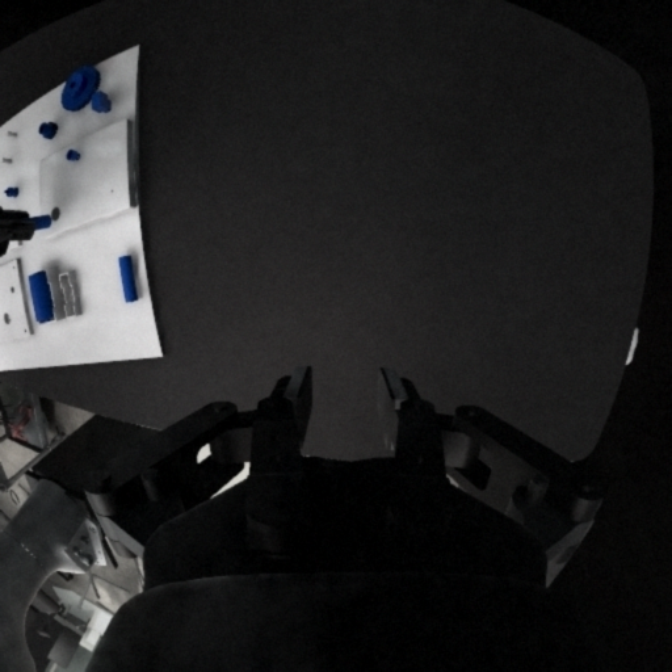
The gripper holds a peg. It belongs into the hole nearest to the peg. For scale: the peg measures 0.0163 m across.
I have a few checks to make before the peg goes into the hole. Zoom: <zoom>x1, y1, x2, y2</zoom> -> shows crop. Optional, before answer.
<zoom>0, 160, 140, 300</zoom>
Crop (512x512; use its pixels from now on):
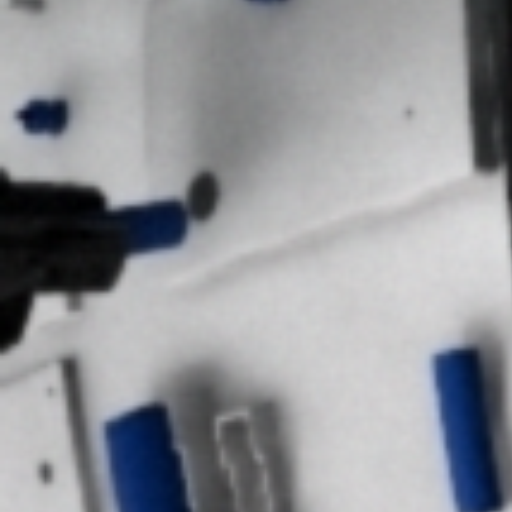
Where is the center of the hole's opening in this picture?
(202, 196)
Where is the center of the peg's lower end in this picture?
(177, 222)
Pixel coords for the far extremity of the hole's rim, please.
(187, 196)
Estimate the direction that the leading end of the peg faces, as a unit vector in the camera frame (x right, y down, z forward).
[0.25, -0.35, 0.90]
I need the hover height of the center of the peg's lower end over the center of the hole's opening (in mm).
9.2 mm
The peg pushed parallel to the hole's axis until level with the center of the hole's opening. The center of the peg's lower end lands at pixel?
(196, 222)
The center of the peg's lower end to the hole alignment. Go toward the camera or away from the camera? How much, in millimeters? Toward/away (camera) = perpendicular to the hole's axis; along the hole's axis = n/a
Unclear from this view: probably between 9.0 mm toward and 2.0 mm away. I'd look again from closer, or from another side.
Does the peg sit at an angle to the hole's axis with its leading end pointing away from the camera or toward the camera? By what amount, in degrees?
Hard to tell from this view: probably between 17 degrees toward and 17 degrees away. I'd look again from closer, or from another side.
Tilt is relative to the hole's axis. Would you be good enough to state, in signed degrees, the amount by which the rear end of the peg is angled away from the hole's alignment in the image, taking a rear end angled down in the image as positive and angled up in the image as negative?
+8°
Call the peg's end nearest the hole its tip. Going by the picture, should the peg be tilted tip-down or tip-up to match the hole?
tip-down
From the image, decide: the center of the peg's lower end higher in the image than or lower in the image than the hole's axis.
Lower
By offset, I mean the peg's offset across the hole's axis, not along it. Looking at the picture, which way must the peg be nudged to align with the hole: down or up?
Up
